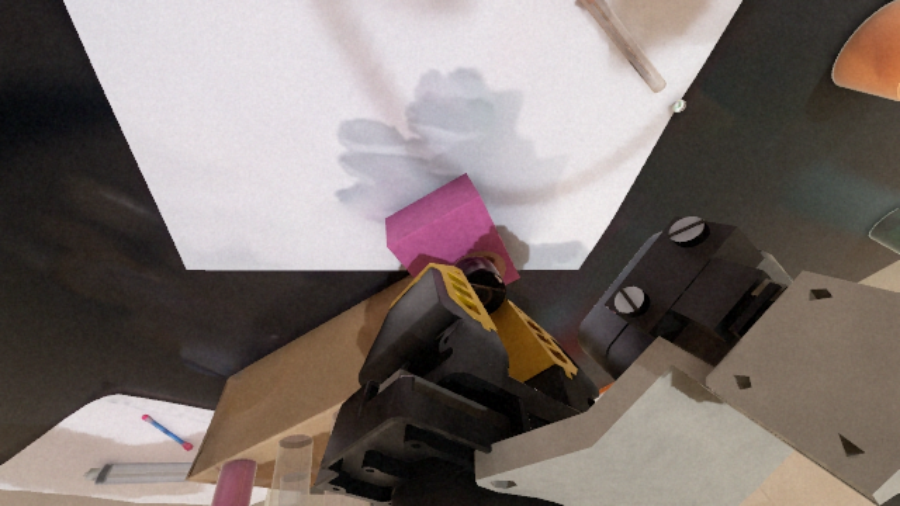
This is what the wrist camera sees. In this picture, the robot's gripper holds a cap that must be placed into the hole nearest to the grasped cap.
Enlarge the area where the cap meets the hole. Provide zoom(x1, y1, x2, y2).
zoom(400, 160, 550, 310)
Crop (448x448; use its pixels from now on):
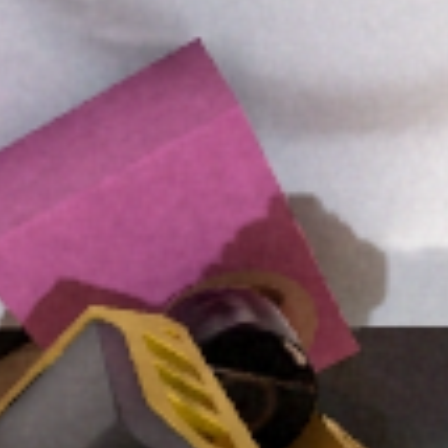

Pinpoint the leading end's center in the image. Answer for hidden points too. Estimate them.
[219, 354]

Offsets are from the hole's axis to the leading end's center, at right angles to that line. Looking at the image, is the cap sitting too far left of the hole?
Yes

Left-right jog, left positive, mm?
-4 mm

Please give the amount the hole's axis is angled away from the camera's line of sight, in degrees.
46

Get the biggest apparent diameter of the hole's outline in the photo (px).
140

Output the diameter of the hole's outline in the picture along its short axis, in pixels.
98

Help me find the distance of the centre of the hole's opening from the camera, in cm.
19.8 cm

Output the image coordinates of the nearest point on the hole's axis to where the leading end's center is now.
[249, 378]

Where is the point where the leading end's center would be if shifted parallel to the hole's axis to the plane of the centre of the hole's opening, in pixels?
[204, 315]

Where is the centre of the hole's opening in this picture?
[233, 339]

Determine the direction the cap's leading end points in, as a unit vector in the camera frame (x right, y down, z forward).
[-0.13, -0.38, 0.91]

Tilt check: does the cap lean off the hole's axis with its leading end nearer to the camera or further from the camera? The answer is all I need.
further

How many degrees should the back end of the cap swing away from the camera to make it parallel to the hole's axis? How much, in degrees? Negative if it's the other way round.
+16

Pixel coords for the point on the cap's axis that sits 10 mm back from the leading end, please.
[230, 377]

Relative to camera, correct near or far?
Far

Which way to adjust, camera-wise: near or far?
Far.
